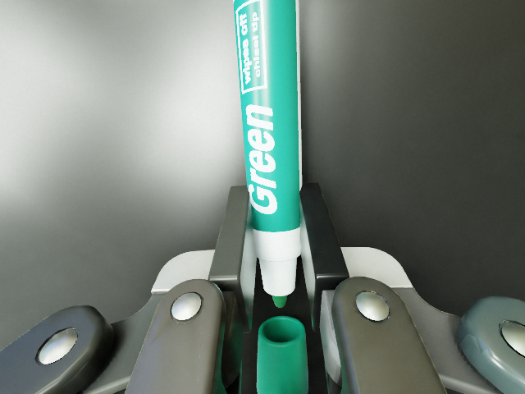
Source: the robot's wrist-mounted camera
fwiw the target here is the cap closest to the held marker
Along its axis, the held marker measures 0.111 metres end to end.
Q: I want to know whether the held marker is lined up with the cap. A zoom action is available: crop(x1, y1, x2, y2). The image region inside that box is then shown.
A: crop(200, 170, 420, 390)
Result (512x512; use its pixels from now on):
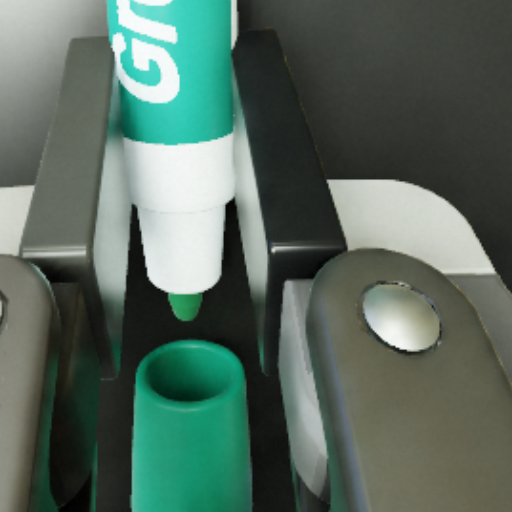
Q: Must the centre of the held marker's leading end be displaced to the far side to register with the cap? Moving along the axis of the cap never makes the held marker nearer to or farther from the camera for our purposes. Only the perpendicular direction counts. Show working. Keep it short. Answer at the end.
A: Leading end at [186, 315], cap at [189, 371]
Gap along the axis ≈ 7.0 mm
Pushed straight in, it lands at [189, 358]
Its miss has a component of 12.9 px to the far side
Scale that way ≈ 4.28 px/mm
Offset = 12.9 / 4.28 = 3.0 mm
Final answer: No
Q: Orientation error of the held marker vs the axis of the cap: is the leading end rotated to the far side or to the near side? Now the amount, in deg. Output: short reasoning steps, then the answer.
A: If it were straight, the held marker would be seen about 59° from end-on
It's seen about 54° from end-on
Its back end leans 59 - 54 = 5° to the near side, so its leading end points to the far side
Final answer: Far side, 5°
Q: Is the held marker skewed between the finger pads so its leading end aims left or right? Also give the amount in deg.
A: 0°
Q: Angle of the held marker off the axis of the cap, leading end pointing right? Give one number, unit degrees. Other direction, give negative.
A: -1
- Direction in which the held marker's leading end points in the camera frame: [0.06, 0.98, 0.19]
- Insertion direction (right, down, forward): [0.08, 0.99, 0.10]
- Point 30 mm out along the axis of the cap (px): [175, 176]
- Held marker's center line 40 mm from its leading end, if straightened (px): [167, 57]
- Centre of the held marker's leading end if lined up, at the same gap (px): [186, 326]
